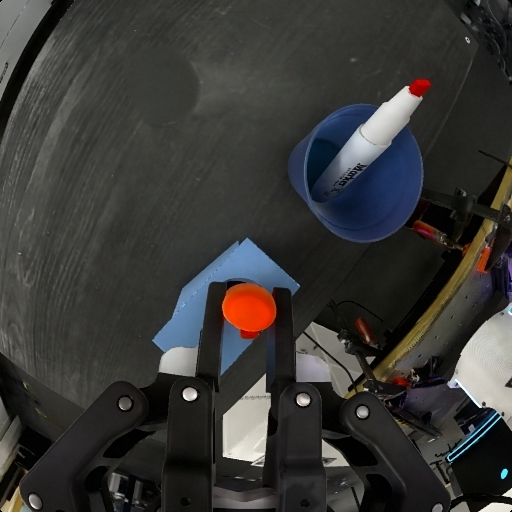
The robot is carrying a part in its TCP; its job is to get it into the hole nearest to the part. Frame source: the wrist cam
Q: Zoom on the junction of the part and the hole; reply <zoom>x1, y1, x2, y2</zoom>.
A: <zoom>170, 250, 280, 360</zoom>
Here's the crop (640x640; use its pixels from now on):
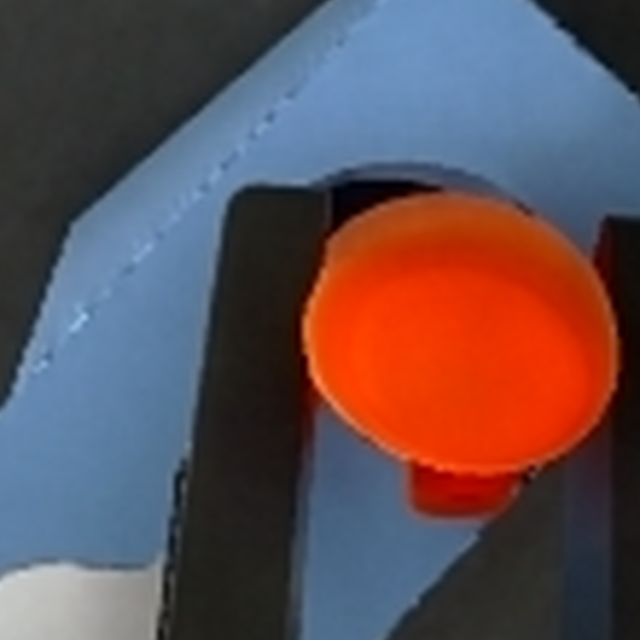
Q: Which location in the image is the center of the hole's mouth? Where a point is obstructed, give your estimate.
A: (402, 288)
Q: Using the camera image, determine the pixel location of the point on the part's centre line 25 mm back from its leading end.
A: (452, 327)
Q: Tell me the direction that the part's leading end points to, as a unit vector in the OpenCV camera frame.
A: [-0.08, 0.10, 0.99]
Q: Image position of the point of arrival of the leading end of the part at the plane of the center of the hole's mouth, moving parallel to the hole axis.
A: (438, 296)
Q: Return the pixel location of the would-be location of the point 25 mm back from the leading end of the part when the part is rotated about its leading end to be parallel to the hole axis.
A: (482, 305)
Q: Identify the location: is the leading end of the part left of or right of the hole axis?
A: Right
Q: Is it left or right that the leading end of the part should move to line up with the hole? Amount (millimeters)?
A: Left, 3 mm
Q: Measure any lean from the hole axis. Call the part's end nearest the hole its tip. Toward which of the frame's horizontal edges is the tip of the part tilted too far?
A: Toward the top edge
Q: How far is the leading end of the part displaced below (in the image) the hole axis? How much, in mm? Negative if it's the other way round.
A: 1
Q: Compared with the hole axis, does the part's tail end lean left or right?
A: Left
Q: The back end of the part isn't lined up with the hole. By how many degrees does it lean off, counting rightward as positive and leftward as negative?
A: -5°
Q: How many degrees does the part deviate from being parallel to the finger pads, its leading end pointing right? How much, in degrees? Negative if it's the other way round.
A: 0
